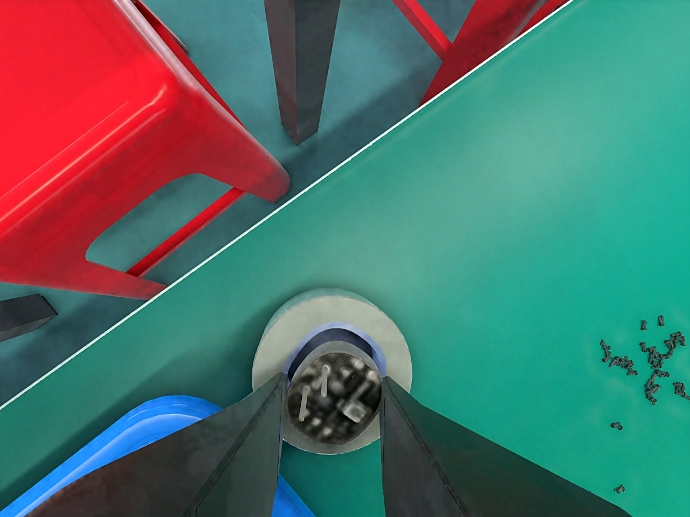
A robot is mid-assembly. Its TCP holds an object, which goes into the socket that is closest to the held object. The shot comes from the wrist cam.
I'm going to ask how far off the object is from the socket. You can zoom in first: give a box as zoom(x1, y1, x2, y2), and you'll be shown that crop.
zoom(240, 290, 430, 480)
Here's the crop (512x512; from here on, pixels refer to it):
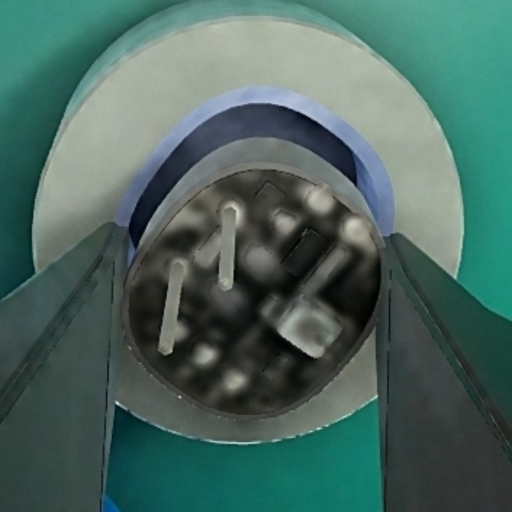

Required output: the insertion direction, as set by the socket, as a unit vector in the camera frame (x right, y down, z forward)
[-0.11, -0.04, 0.99]

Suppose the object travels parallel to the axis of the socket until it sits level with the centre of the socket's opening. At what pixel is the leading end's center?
(252, 238)

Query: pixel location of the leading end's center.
(255, 250)

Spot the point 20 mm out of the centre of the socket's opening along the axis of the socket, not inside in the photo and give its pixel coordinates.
(270, 296)

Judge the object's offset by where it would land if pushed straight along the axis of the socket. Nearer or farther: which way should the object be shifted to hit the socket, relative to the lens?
Nearer

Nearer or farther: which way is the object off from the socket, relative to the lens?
Farther

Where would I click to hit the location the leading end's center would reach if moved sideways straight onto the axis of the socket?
(256, 244)

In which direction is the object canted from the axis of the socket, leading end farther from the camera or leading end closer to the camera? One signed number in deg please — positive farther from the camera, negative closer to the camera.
-5

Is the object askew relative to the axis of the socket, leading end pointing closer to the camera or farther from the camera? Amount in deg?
closer, 5°

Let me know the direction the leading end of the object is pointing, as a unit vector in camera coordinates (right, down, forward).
[-0.02, -0.14, 0.99]

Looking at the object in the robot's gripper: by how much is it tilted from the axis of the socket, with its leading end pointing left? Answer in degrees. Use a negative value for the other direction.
-6

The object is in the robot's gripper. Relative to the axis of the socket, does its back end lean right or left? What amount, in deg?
left, 6°

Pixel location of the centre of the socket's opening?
(252, 232)

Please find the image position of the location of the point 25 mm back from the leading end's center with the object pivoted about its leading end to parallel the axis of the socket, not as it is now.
(279, 341)
